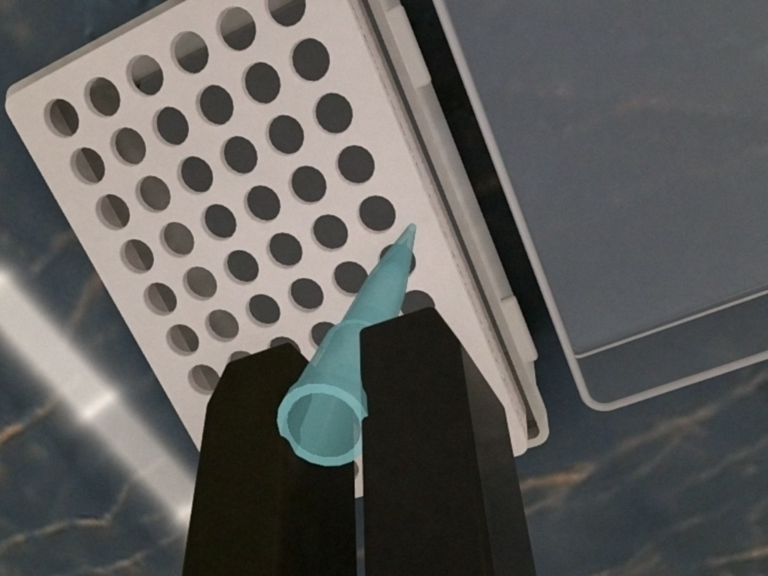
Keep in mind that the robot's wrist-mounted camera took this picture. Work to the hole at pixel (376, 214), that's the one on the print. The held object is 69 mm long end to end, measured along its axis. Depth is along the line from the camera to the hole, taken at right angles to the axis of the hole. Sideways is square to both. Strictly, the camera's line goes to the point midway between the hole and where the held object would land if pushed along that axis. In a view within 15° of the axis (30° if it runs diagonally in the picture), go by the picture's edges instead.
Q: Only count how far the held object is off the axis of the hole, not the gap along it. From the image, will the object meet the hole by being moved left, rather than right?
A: Yes
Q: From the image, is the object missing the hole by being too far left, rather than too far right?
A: No
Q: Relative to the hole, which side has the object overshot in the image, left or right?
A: Right
